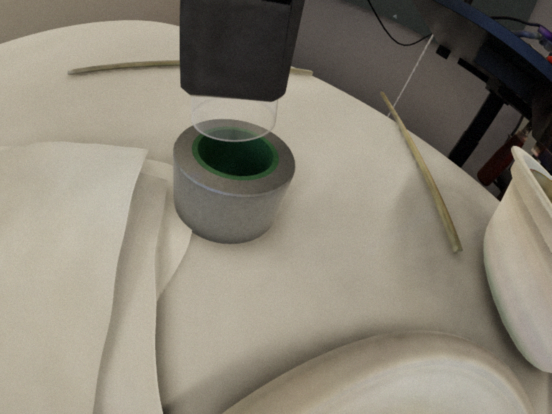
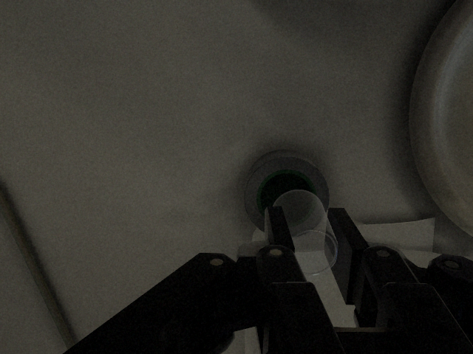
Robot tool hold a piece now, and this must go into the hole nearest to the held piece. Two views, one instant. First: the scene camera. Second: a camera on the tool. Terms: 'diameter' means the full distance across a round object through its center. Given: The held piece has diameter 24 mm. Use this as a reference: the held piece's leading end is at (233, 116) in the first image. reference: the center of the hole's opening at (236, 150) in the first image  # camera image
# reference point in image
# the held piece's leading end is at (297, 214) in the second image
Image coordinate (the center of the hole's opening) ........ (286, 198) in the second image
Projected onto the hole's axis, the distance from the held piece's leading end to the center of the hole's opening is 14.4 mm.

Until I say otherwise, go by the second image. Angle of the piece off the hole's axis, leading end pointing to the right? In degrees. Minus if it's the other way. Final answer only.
-1
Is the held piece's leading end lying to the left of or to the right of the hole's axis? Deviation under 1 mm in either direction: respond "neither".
right
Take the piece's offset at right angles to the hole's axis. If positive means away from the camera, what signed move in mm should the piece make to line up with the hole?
-4.1 mm
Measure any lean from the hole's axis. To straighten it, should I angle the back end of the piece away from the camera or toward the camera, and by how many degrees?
Toward the camera, 8 degrees
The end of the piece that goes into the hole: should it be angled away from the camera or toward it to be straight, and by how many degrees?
Away from the camera, 8°
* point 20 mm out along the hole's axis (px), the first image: (248, 95)
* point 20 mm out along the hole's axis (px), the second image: (290, 211)
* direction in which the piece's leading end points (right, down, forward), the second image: [-0.02, -0.34, 0.94]
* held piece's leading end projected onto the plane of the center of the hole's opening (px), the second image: (294, 205)
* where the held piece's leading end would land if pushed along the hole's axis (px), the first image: (226, 155)
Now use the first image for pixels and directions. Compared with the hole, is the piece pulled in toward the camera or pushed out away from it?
Pulled in
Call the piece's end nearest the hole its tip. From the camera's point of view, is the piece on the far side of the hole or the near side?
The near side
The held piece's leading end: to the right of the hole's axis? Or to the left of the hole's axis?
left
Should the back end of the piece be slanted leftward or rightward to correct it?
It should be slanted rightward.
